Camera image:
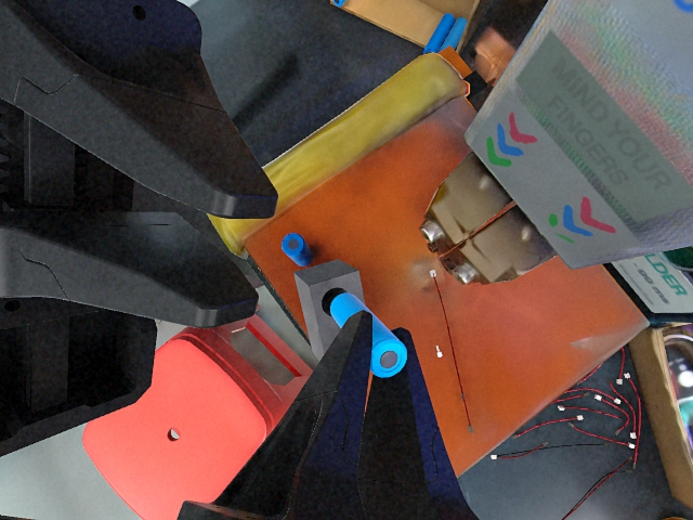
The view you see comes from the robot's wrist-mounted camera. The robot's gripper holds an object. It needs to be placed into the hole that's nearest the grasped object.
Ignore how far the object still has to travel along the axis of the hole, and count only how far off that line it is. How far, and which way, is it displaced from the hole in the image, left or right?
3.9 mm left
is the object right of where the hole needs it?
no
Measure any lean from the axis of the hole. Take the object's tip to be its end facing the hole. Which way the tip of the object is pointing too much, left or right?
It points too much to the right.
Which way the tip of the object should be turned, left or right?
It should be turned to the left.
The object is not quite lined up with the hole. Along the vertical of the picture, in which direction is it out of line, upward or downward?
Upward
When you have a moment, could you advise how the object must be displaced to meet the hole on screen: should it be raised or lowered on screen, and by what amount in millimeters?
Lowered, 4.9 mm
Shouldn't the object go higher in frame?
No
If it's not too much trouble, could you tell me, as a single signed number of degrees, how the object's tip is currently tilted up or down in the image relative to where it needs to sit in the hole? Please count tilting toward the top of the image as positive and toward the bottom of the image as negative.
+3.3°
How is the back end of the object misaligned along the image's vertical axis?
Tilted down
